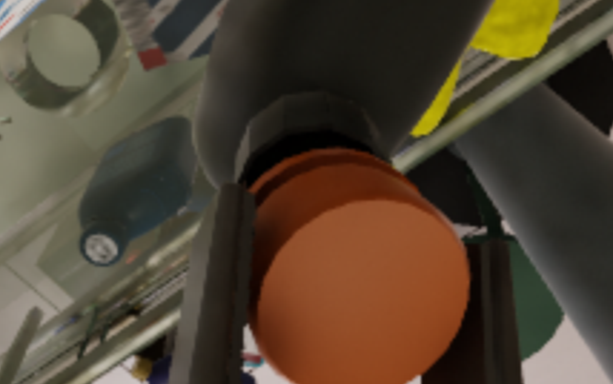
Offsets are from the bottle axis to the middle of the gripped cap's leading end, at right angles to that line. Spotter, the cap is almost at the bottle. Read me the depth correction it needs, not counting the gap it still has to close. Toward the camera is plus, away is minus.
+3.4 mm

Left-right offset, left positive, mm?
-1.1 mm

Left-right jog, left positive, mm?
1.1 mm

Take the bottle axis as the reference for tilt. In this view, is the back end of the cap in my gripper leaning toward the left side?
No

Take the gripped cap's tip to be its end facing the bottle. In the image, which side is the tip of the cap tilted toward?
Left

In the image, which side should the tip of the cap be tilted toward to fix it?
Right

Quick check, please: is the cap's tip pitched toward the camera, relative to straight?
No

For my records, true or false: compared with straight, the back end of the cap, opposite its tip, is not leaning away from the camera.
True
